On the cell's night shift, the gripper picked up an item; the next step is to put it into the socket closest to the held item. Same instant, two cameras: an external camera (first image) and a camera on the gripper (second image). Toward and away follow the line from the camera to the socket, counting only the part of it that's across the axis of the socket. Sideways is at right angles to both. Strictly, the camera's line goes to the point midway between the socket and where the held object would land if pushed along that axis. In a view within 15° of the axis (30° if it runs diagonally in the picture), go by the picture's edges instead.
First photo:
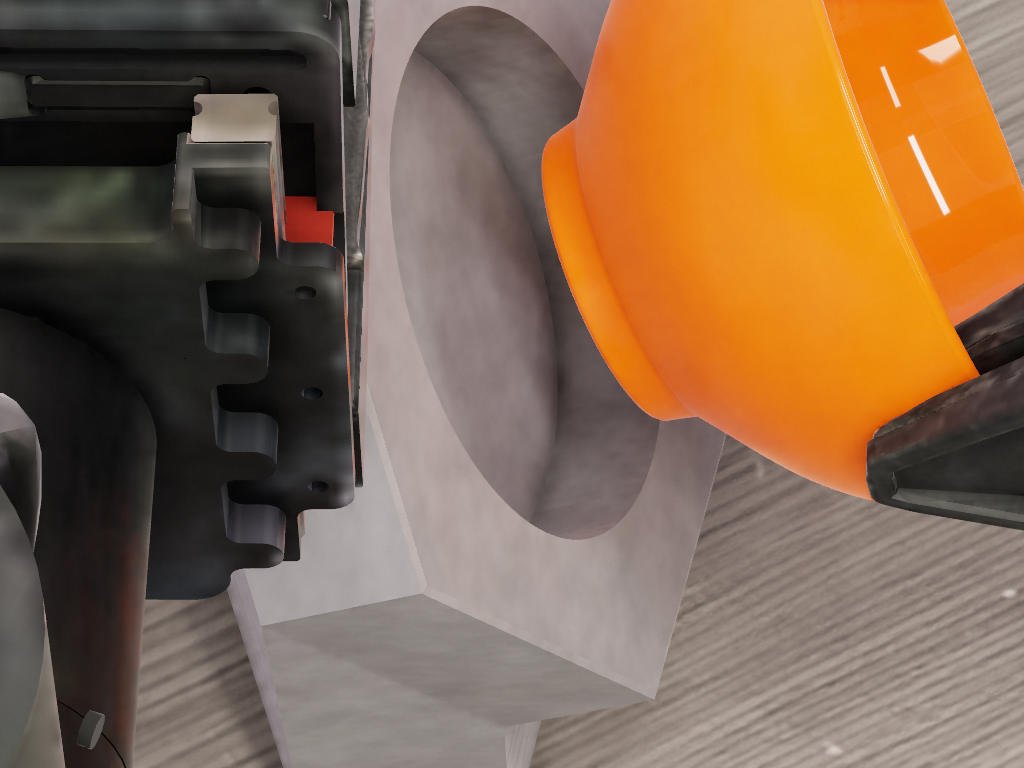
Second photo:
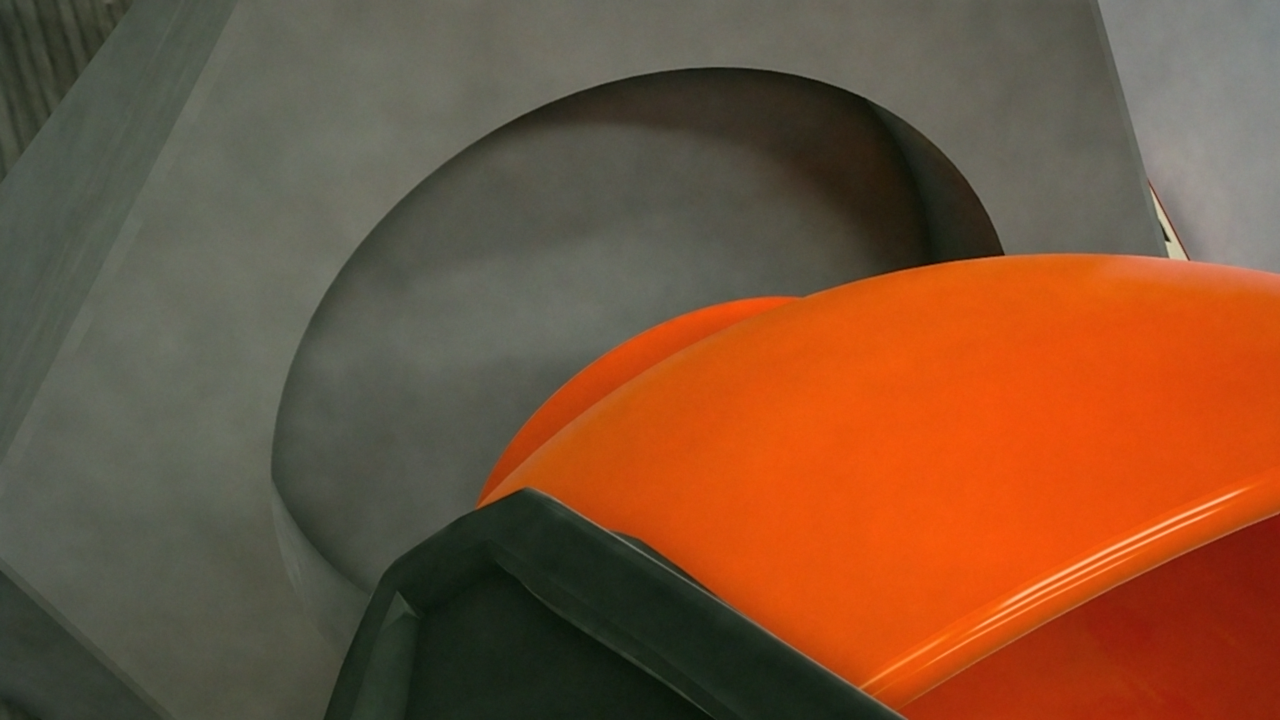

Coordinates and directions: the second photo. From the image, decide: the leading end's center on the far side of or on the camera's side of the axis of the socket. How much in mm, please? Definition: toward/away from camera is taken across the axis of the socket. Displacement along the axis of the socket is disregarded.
Camera's side, 6.0 mm

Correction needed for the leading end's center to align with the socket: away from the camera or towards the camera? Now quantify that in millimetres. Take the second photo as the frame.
Away, 6.0 mm

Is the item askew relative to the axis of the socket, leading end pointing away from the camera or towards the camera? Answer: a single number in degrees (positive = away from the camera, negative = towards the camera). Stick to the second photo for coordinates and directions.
-13

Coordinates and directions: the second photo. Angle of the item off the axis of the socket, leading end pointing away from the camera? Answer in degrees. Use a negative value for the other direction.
-13

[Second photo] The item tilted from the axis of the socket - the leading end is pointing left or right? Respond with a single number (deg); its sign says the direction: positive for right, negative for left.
0

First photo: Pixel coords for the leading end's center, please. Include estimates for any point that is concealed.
(608, 278)

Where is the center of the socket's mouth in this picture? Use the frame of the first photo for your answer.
(533, 271)

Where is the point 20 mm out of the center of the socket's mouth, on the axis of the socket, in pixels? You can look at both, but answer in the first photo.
(644, 244)

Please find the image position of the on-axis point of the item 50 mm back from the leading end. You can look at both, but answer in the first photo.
(903, 159)

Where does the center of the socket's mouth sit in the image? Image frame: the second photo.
(672, 448)

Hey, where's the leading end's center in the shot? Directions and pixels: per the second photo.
(693, 487)

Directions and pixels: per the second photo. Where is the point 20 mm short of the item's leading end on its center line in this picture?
(790, 637)

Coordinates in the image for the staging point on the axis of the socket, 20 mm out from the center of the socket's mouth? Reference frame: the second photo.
(739, 553)

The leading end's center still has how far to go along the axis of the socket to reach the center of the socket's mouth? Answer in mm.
14.8 mm

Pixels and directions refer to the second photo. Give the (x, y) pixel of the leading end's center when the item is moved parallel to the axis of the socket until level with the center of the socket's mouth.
(645, 413)

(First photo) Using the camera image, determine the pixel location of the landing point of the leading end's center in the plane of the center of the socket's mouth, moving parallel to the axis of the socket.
(526, 298)
